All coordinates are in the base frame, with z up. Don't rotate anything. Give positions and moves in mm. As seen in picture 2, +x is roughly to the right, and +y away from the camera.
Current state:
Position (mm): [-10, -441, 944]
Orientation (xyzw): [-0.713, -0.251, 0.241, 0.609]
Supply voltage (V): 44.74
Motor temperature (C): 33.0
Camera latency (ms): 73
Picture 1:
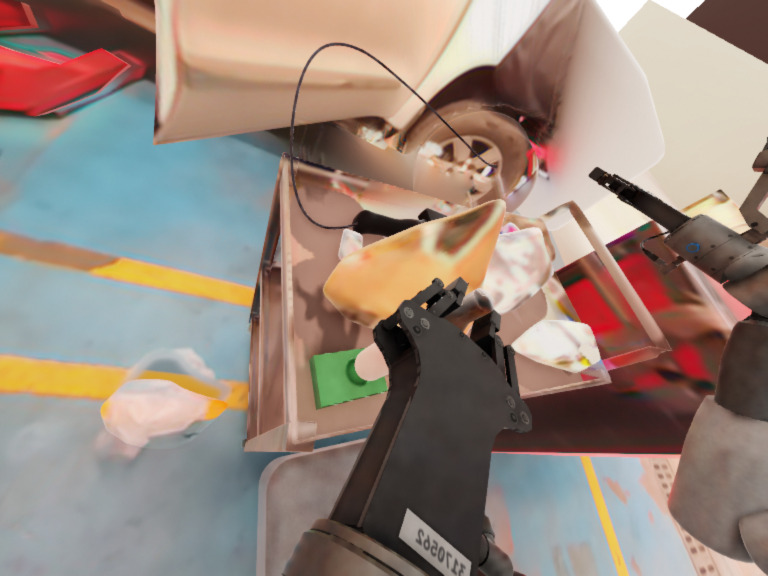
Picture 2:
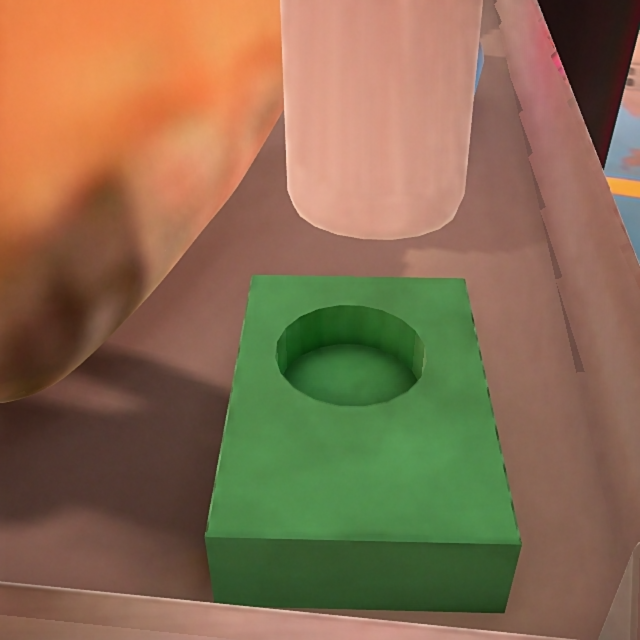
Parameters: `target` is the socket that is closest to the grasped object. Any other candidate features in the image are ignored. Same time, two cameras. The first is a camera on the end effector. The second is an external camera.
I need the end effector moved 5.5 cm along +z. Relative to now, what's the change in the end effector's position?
[0, 0, 55]
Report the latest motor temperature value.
33.0 C
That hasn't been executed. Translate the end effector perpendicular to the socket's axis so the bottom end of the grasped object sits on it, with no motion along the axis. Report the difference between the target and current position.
[-4, 10, 0]
